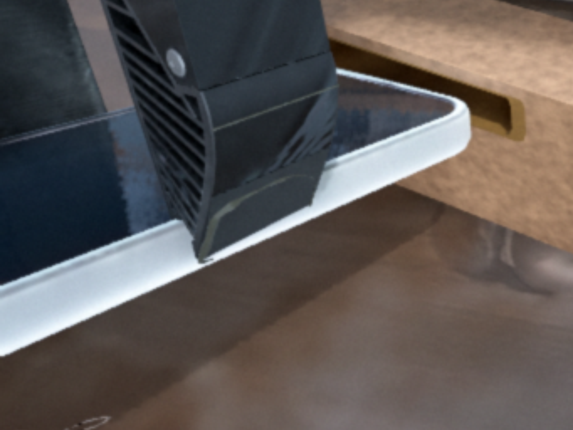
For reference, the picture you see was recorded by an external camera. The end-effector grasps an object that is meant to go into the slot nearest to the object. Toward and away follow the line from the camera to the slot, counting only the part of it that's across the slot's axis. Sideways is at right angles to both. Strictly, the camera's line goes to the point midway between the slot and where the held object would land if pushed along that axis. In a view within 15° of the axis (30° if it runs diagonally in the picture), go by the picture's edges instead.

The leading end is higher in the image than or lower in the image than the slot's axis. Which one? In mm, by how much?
3.2 mm lower

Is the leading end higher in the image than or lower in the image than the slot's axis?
lower

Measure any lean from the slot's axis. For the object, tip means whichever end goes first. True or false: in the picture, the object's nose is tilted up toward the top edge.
False

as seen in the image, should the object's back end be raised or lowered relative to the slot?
it should be lowered.

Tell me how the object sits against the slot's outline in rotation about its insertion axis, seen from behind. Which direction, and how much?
Counterclockwise, 9 degrees

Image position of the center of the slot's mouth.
[400, 81]

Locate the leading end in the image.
[396, 97]

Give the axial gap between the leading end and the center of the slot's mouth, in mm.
6.1

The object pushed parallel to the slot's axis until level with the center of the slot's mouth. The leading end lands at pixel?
[408, 87]
